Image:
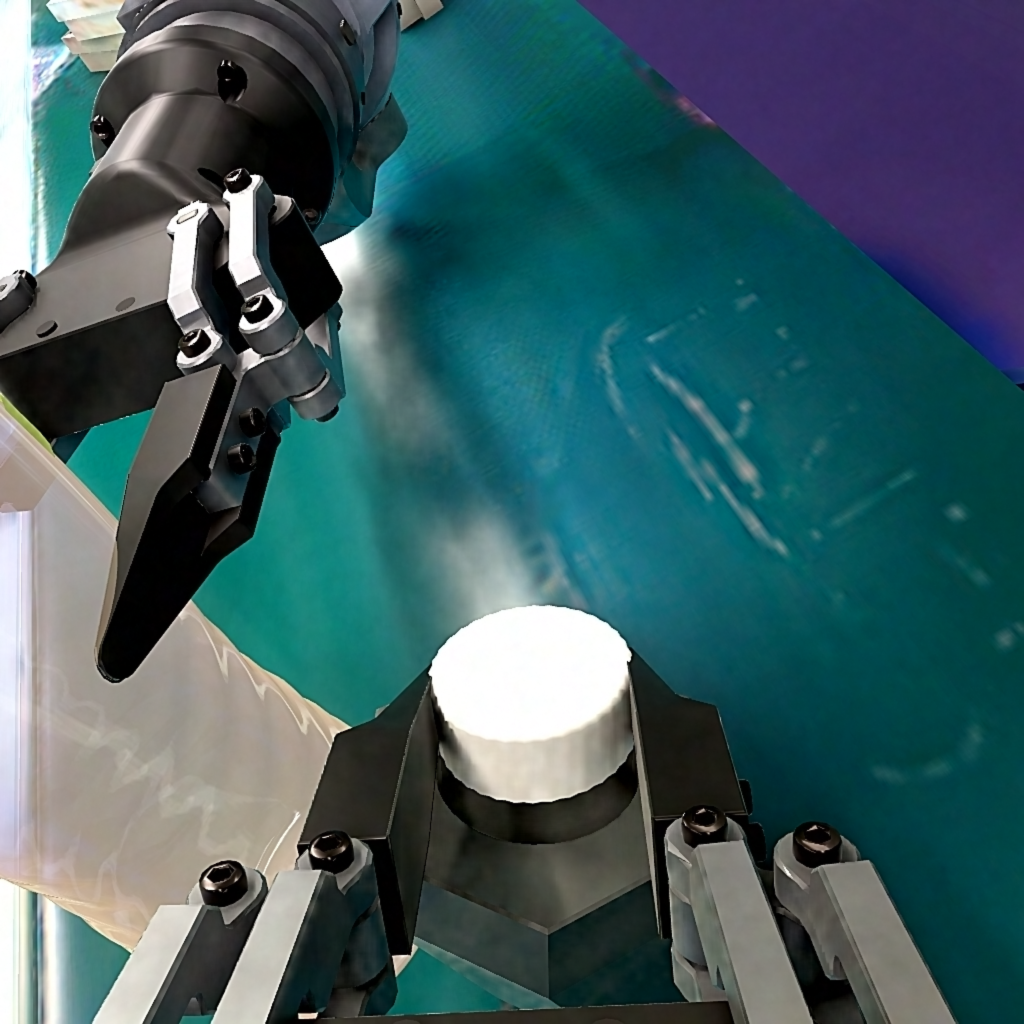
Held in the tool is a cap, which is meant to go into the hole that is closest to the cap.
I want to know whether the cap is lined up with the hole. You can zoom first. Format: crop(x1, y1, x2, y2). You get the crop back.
crop(360, 610, 750, 1000)
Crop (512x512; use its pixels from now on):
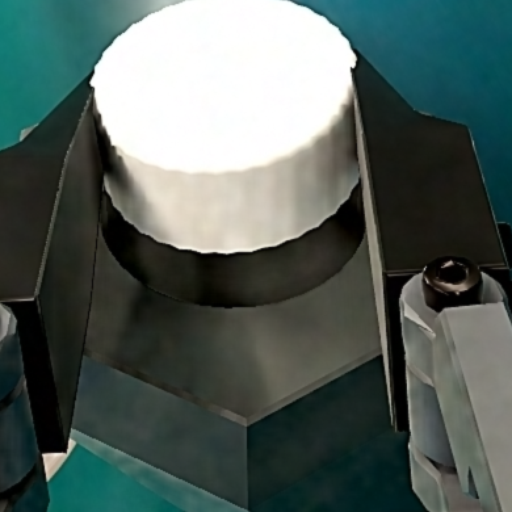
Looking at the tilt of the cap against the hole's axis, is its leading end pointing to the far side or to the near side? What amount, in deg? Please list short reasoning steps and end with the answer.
If it were straight, the cap would be seen about 49° from end-on
It's seen about 47° from end-on
Its back end leans 49 - 47 = 2° to the near side, so its leading end points to the far side
Answer: far side, 2°
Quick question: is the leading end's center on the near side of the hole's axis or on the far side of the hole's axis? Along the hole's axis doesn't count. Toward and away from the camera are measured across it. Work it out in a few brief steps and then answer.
Leading end at (233, 155), hole at (233, 204)
Gap along the axis ≈ 11.0 mm
Pushed straight in, it lands at (234, 213)
Its miss has a component of 9.2 px to the near side
Scale that way ≈ 4.88 px/mm
Offset = 9.2 / 4.88 = 1.9 mm
Answer: near side
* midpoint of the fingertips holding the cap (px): (227, 73)
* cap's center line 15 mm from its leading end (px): (222, 72)
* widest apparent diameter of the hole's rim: 269 px
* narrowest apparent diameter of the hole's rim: 190 px
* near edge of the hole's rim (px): (235, 308)
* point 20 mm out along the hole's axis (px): (231, 96)
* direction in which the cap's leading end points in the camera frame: [0.11, 0.85, 0.51]
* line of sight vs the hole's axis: 47°
